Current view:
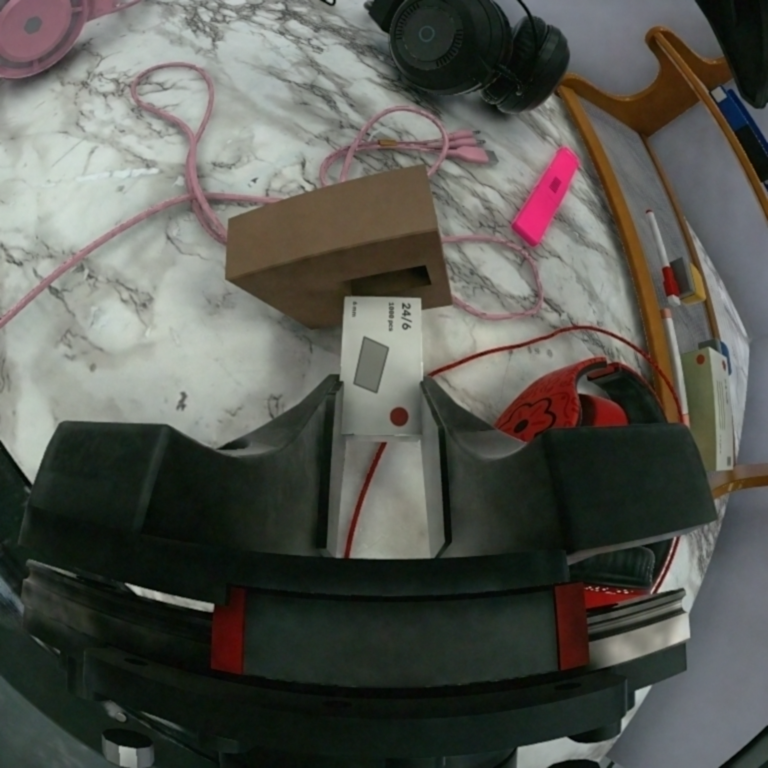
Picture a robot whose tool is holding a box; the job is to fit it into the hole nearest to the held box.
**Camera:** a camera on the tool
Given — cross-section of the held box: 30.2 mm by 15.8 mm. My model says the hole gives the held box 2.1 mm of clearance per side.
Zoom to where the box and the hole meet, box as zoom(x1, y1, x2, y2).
zoom(200, 270, 450, 520)
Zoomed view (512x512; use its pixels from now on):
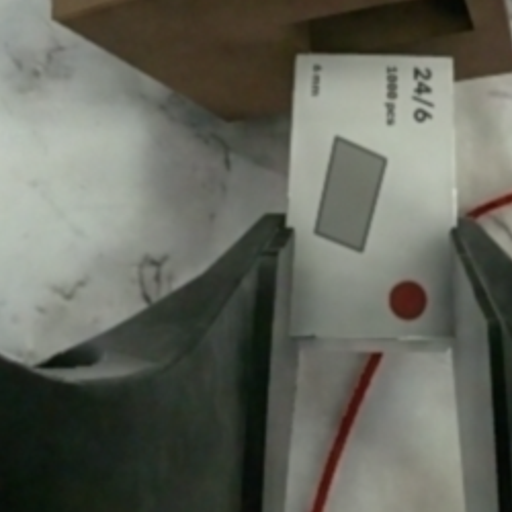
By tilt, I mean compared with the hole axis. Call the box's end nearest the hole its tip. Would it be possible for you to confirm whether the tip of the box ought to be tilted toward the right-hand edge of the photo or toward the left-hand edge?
It ought to be tilted toward the left-hand edge.
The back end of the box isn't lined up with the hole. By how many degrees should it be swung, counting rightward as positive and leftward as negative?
+6.6°
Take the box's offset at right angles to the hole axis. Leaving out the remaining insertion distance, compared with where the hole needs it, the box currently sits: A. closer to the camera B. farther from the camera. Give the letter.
B
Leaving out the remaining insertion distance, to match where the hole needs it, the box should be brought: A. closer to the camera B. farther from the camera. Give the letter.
A
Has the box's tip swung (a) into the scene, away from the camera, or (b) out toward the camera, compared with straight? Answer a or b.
a
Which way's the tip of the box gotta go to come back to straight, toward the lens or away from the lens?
Toward
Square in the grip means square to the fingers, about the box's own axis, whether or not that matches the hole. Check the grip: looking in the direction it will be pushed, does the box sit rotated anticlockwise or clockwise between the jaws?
It sits rotated clockwise between the jaws.
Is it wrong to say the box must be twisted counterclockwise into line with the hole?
No
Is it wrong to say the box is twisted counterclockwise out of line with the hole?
Yes
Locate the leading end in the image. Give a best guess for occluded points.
[373, 73]
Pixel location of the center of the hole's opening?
[379, 27]
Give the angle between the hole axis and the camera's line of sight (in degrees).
67.1°
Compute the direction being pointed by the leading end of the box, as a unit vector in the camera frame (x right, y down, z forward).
[0.02, -0.96, 0.29]
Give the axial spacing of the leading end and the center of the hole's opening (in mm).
6 mm
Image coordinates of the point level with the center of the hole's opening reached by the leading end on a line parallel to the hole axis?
[370, 47]
